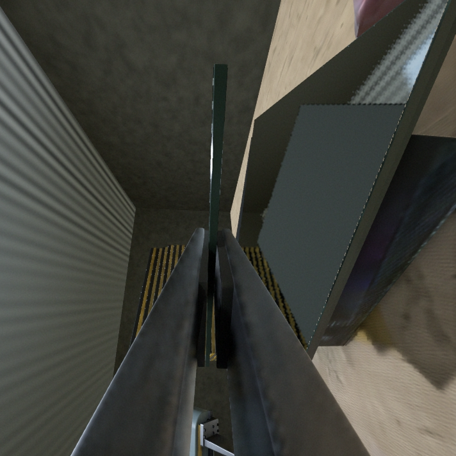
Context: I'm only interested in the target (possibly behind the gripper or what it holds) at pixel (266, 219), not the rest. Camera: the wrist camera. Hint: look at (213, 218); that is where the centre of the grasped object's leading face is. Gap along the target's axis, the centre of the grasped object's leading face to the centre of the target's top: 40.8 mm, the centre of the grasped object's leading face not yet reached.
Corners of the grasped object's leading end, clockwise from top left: (228, 63), (209, 366), (211, 240), (216, 97)
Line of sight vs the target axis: 69°
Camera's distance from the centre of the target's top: 15.0 cm
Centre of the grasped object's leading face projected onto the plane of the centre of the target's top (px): (261, 220)
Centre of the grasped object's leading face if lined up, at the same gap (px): (214, 217)
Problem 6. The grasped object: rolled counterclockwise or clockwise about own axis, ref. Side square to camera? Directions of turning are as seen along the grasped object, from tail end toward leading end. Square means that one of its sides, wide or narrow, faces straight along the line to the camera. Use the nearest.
Clockwise
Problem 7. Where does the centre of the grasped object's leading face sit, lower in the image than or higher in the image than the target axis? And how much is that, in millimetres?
0.6 mm lower
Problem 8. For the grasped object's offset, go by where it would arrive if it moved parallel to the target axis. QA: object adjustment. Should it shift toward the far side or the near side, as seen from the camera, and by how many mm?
Near side, 10.2 mm
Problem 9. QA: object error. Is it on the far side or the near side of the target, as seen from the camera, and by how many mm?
Far side, 10.2 mm
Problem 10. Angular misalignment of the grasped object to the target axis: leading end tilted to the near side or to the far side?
Near side
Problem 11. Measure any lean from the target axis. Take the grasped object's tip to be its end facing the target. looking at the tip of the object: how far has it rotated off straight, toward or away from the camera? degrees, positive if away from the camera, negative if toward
-3°
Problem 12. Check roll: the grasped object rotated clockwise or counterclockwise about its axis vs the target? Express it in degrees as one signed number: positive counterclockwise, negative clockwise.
-13
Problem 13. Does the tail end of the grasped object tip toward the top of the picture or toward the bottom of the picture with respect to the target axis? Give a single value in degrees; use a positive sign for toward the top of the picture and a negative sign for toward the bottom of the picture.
0
